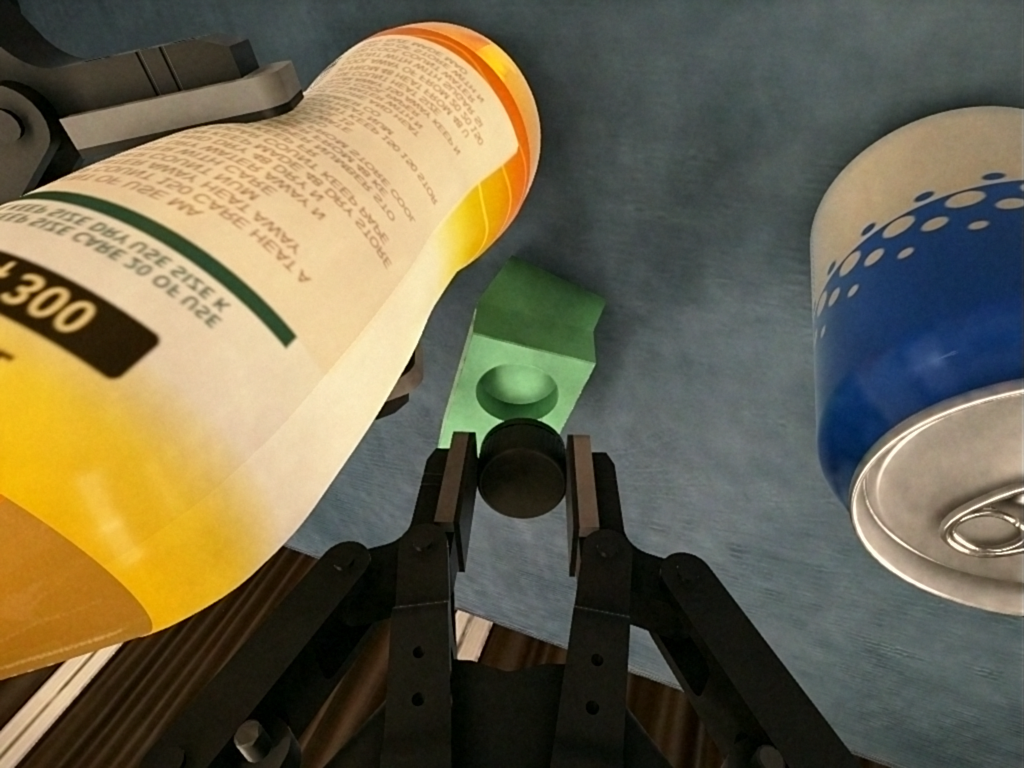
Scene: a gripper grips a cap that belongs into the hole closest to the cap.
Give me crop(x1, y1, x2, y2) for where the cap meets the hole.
crop(460, 370, 670, 580)
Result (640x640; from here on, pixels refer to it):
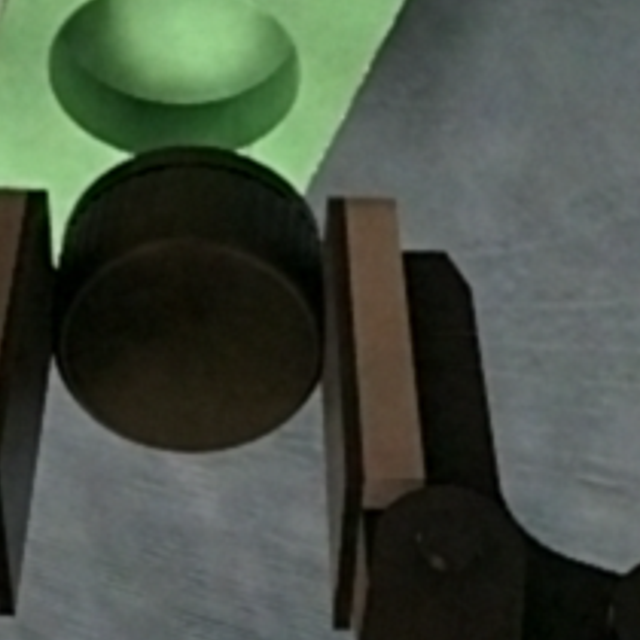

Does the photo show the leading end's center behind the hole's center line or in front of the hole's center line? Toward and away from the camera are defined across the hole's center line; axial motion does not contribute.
Behind

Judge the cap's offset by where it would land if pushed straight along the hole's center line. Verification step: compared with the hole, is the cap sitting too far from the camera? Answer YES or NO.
YES

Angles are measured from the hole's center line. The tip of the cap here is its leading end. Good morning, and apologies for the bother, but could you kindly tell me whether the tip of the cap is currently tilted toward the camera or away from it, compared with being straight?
Away

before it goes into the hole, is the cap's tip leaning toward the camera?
no

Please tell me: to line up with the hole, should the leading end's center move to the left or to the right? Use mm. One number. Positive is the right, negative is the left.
-3.3

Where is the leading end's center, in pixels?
(191, 254)

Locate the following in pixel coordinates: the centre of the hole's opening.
(173, 74)

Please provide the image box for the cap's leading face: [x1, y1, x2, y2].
[61, 144, 321, 357]

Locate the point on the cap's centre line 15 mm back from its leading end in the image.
(190, 339)

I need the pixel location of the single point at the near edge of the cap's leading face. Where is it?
(197, 143)

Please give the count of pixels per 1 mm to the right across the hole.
8.2

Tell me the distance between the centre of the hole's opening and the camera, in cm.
20.9 cm

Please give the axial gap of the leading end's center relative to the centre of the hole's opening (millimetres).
26.9 mm

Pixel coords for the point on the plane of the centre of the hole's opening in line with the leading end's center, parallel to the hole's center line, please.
(200, 84)
